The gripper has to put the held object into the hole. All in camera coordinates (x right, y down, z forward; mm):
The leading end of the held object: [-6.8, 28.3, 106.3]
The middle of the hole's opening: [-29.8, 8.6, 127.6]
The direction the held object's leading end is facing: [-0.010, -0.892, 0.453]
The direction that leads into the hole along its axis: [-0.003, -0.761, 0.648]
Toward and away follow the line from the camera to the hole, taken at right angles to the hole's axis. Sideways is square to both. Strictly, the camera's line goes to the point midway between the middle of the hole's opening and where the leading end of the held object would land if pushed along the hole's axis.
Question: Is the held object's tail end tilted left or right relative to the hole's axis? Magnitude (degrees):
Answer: right, 3°
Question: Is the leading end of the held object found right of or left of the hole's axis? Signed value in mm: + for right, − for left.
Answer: 22
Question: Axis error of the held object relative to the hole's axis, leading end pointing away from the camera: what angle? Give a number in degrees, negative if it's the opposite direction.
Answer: -13
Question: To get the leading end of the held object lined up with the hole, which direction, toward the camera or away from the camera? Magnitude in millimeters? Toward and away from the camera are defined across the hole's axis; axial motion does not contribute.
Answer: away, 7 mm
